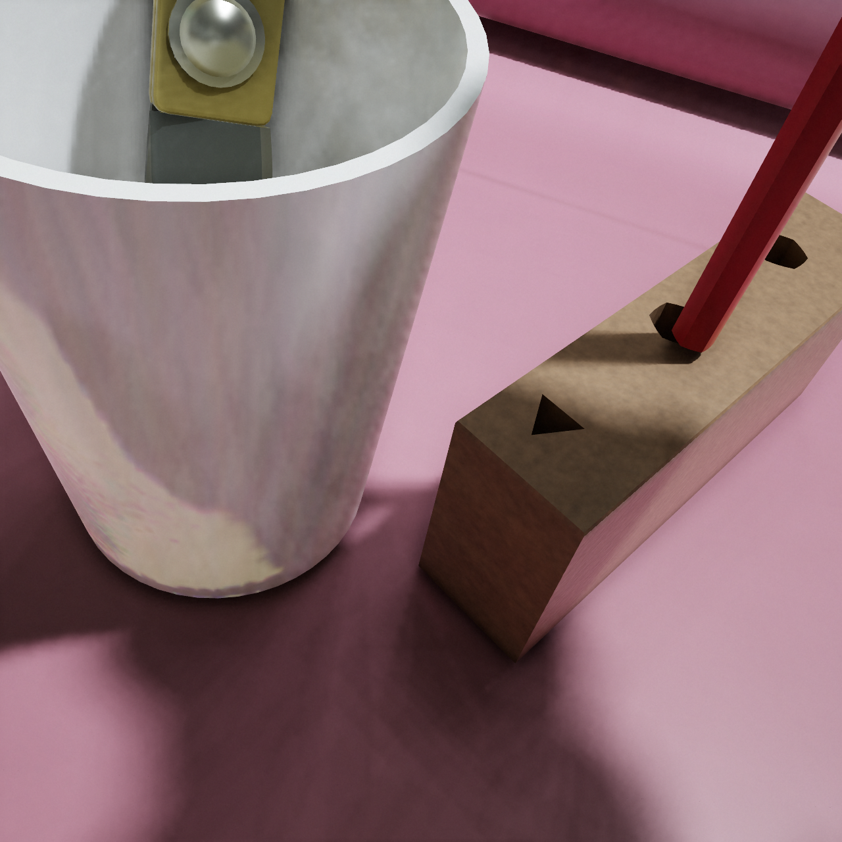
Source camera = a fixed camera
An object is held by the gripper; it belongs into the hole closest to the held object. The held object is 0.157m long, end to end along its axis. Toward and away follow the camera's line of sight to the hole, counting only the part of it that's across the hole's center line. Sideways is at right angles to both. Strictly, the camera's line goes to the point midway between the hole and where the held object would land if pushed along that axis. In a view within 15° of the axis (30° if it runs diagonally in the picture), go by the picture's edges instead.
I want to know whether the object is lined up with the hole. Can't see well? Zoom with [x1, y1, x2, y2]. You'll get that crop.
[530, 220, 770, 460]
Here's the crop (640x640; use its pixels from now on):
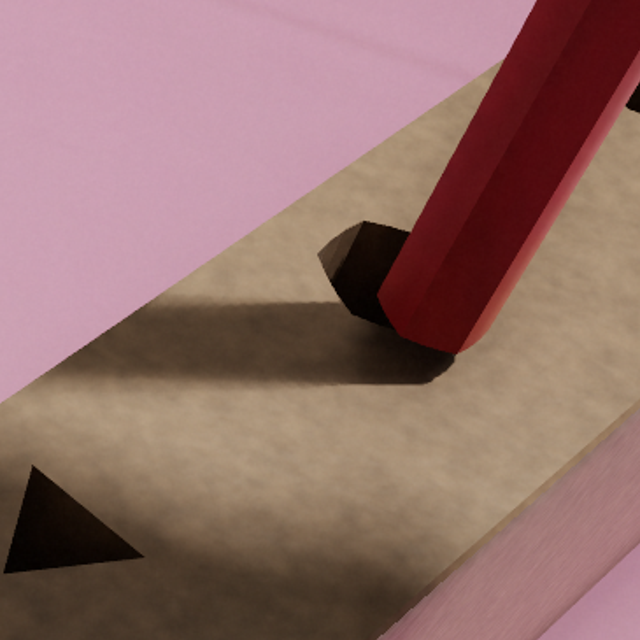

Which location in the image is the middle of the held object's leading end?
(432,312)

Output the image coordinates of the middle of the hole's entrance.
(399,279)

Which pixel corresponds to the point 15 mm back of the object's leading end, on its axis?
(519,160)

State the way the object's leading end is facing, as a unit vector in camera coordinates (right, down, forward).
[-0.15, 0.62, 0.77]

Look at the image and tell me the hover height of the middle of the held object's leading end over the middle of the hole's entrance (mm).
3

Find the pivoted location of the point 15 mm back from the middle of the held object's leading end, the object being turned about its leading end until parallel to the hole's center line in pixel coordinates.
(514,160)

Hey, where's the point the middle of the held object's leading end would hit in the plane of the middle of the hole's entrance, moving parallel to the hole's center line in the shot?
(416,342)

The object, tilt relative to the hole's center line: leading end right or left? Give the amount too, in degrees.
1° left

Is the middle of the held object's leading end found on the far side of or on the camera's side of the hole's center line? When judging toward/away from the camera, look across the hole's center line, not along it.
camera's side

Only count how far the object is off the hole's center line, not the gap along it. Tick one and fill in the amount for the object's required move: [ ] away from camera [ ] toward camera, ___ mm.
Away from camera, 6 mm
